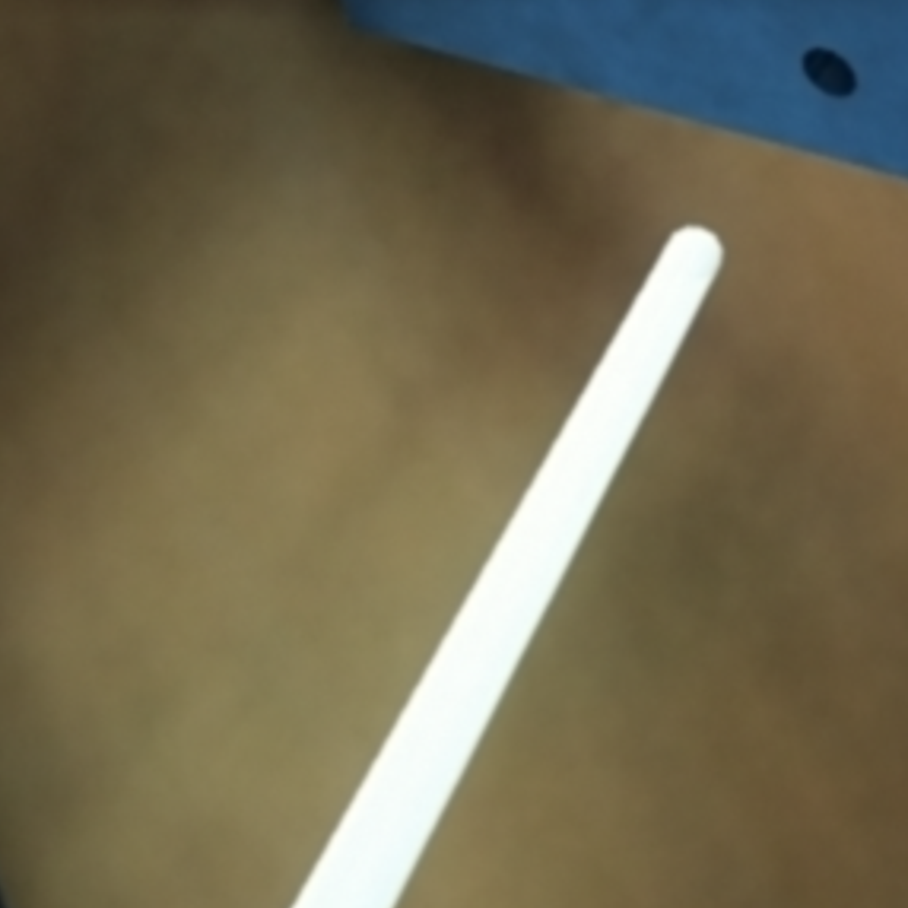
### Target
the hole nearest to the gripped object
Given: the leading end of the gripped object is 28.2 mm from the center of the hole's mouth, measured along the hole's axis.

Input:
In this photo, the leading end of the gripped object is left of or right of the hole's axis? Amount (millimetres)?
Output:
right, 0.4 mm
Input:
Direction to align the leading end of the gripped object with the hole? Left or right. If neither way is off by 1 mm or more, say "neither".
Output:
neither
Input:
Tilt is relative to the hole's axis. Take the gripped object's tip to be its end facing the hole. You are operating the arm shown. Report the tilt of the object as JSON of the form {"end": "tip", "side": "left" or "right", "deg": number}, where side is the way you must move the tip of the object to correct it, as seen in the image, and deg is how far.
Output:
{"end": "tip", "side": "right", "deg": 4}
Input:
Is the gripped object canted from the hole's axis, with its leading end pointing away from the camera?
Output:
yes
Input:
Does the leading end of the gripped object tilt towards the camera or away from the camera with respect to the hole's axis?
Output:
away
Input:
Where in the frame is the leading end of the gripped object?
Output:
[694, 253]
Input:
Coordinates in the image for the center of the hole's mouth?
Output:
[829, 72]
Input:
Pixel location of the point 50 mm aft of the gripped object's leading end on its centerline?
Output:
[580, 465]
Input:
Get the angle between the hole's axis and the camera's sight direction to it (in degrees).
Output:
52°
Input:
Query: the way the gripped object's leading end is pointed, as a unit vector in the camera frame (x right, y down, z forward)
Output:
[0.28, -0.51, 0.81]
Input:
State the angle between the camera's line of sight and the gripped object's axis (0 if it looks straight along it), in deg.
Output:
24°
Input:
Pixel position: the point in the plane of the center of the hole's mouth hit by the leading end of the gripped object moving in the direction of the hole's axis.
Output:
[830, 76]
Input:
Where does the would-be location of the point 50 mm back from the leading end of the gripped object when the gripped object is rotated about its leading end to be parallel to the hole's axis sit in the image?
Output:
[424, 605]
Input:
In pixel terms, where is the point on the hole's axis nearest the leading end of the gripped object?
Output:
[692, 250]
